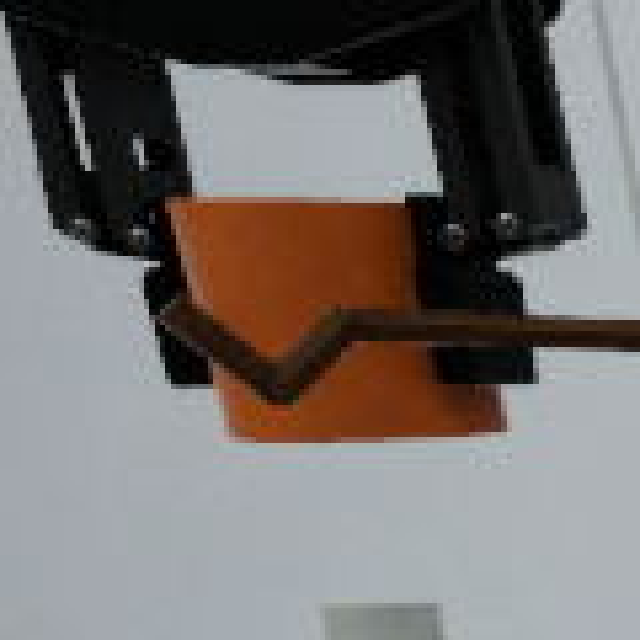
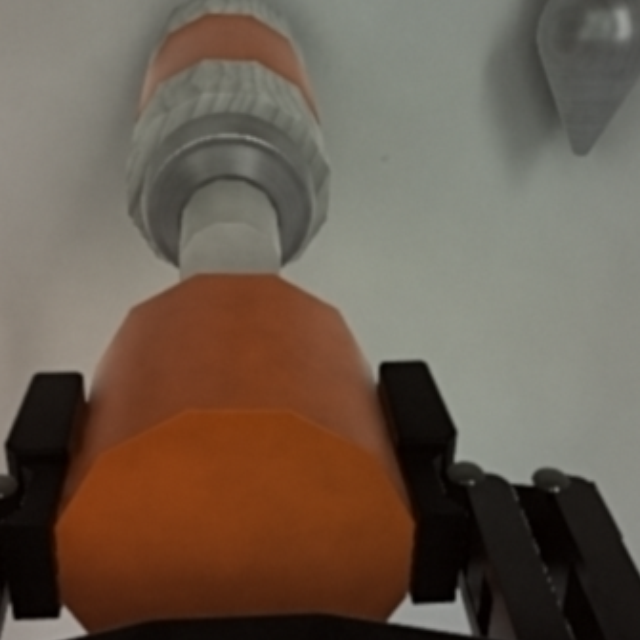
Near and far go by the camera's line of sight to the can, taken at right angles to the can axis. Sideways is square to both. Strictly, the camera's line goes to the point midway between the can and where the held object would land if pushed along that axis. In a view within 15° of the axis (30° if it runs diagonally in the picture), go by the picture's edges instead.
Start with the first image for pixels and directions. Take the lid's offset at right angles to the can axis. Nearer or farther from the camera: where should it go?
nearer
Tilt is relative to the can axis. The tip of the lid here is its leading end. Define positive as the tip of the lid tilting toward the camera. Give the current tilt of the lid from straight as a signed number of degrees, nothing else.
-5
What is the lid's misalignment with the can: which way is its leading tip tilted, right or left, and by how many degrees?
Right, 3 degrees
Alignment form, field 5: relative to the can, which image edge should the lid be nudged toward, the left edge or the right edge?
Left edge
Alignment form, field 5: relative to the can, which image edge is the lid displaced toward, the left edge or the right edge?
Right edge
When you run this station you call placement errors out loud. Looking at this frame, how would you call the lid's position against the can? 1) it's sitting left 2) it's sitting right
2
